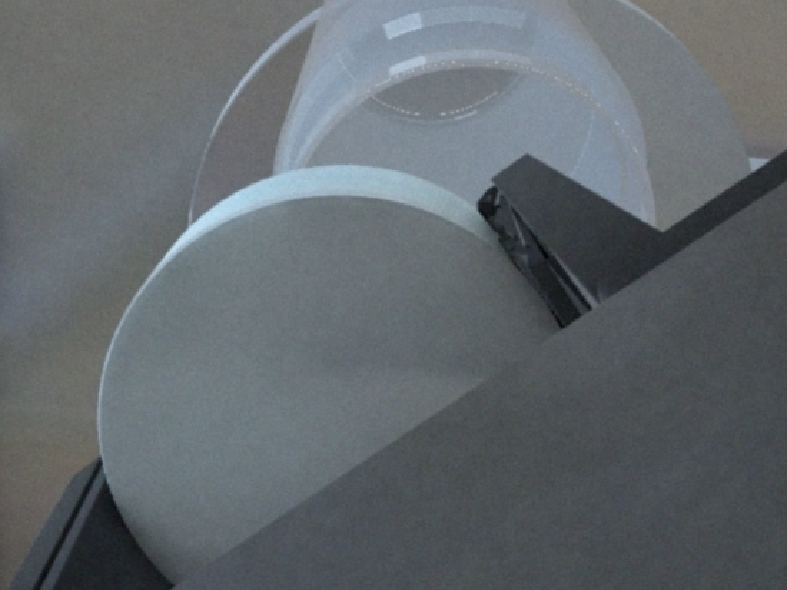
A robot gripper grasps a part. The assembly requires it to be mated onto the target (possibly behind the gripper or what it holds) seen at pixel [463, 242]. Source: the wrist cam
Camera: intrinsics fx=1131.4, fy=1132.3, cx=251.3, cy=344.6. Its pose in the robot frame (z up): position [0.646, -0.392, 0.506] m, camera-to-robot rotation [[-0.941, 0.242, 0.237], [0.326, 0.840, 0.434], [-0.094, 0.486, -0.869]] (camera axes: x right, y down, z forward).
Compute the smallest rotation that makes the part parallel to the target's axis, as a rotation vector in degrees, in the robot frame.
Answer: [-12, 5, 0]

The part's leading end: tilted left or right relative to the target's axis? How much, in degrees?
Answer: 2° left

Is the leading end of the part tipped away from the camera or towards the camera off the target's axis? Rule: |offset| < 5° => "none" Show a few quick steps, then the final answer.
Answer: If it were straight, the part would be seen about 31° from end-on
It's seen about 18° from end-on
Its tail end leans 31 - 18 = 13° towards the camera, so its leading end points away from the camera
Answer: away

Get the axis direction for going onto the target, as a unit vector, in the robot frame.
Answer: [0.00, 0.00, -1.00]

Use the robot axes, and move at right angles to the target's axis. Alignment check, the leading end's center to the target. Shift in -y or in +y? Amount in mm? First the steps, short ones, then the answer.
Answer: Move right ≈ 21.4 mm, along [-0.97, 0.22, 0.00]
Move away from the camera ≈ -11.9 mm, along [0.22, 0.97, 0.00]
y: 21.4 × 0.22 + -11.9 × 0.97 = -6.8 mm
Answer: 6.8 mm -y

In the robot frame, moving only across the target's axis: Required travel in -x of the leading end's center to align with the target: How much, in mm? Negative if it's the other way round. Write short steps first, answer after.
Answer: Move right ≈ 21.4 mm, along [-0.97, 0.22, 0.00]
Move away from the camera ≈ -11.9 mm, along [0.22, 0.97, 0.00]
x: 21.4 × -0.97 + -11.9 × 0.22 = -23.4 mm
Answer: +23.4

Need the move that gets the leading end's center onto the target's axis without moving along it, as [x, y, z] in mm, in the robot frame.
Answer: [-23.5, -6.8, 0.0]

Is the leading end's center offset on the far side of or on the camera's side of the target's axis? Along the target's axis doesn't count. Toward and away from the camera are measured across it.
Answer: far side

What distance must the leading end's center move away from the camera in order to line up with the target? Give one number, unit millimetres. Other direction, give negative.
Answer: -11.9
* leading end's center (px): (341, 378)
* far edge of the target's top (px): (466, 401)
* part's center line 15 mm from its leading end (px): (340, 409)
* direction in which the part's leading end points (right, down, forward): [0.08, -0.27, 0.96]
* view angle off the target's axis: 24°
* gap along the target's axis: 24.3 mm
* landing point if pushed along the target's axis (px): (344, 310)
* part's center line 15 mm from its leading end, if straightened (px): (338, 429)
